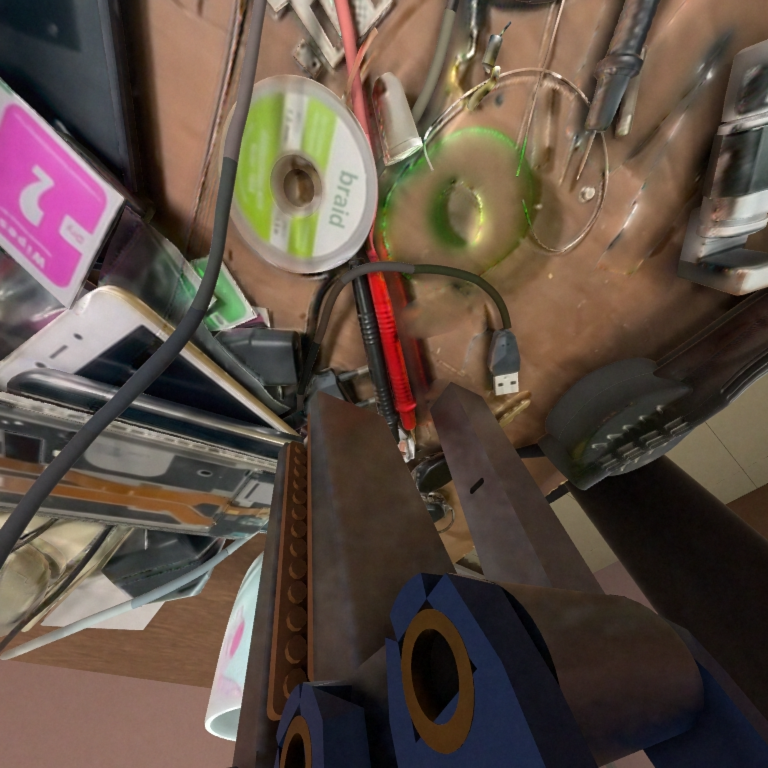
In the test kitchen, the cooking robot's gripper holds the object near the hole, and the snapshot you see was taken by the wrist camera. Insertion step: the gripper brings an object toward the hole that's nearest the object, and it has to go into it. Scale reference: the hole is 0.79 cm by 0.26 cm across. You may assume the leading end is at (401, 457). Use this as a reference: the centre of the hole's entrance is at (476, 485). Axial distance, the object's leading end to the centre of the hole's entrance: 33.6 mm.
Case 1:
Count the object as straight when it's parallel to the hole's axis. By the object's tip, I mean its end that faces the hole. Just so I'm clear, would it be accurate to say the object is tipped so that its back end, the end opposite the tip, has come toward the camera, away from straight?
Yes

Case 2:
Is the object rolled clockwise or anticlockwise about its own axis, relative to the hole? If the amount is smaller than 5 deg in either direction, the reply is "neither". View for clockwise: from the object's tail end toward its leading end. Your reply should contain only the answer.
clockwise

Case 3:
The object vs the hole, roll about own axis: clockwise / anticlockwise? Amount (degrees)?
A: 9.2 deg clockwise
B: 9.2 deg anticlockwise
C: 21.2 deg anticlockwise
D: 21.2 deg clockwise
A

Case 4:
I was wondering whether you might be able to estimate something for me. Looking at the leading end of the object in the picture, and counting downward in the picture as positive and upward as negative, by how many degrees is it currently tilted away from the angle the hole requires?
-7.9°

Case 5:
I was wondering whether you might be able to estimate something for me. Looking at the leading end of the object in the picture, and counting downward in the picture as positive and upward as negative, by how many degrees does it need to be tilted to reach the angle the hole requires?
+7.9°

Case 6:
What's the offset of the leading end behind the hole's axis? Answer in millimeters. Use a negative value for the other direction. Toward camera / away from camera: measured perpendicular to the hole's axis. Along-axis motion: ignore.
-2.9
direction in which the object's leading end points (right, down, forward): [0.83, 0.27, 0.49]
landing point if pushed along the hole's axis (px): (482, 487)
